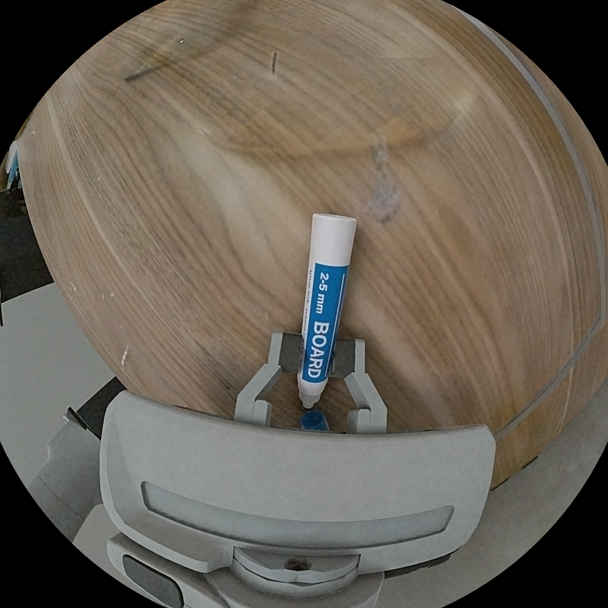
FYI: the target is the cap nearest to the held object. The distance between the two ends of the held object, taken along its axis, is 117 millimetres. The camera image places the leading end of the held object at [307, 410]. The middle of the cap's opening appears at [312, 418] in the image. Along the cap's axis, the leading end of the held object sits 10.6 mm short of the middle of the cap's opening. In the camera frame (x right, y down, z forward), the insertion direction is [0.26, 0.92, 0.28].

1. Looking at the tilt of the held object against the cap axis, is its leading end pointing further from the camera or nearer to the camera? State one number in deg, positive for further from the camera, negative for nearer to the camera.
14
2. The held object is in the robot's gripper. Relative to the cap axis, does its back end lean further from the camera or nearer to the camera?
Nearer
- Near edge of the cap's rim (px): [315, 425]
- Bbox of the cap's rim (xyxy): [302, 411, 322, 426]
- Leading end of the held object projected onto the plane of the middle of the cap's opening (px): [311, 420]
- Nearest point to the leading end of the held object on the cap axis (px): [308, 408]
